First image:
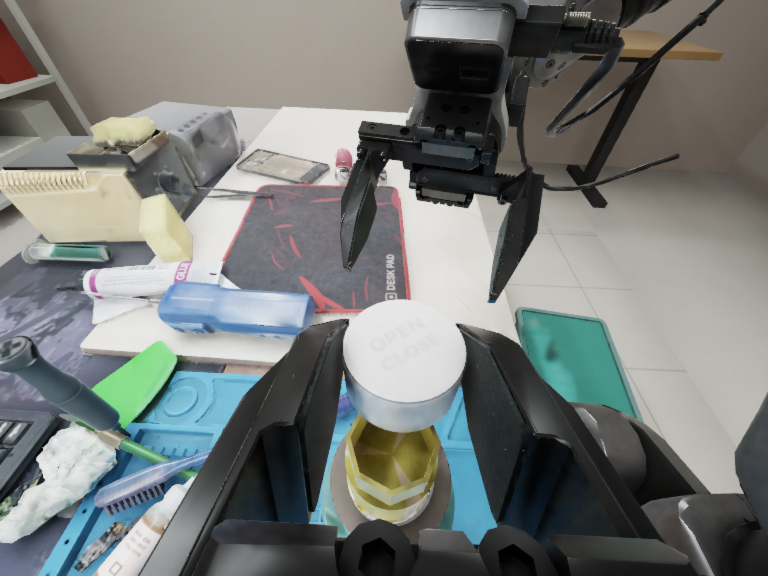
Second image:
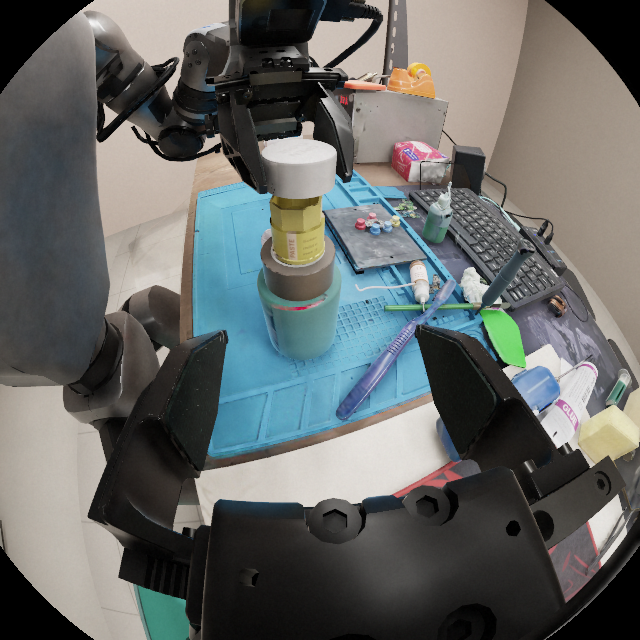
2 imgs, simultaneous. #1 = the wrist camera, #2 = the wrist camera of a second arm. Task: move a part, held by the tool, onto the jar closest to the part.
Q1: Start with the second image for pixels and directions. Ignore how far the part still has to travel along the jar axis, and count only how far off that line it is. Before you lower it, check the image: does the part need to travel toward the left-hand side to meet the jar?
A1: Yes
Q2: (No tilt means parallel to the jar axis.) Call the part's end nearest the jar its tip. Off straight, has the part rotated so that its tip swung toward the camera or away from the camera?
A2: Away from the camera
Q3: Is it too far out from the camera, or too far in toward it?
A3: Too far in toward the camera, 13.7 mm.
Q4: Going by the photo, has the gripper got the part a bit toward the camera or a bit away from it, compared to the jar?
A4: A bit toward the camera, 13.7 mm.
